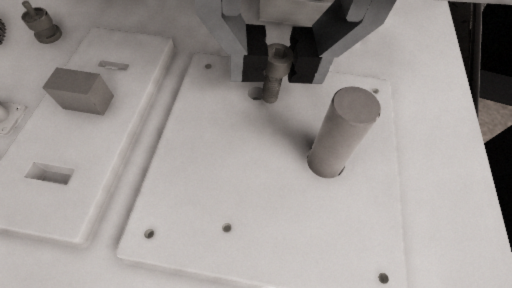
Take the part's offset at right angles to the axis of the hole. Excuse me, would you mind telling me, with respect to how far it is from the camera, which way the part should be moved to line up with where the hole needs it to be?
Farther from the camera
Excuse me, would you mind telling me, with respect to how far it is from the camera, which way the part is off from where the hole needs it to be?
Too near the camera
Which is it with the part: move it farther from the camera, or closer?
Move it farther from the camera, 4.6 mm.
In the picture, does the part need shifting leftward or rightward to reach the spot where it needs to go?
It needs shifting leftward.
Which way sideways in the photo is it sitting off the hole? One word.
right
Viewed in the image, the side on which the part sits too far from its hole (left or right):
Right
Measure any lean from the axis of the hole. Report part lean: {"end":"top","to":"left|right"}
{"end":"top","to":"right"}
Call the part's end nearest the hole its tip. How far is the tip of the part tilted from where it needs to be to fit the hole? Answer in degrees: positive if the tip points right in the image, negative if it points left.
-4°
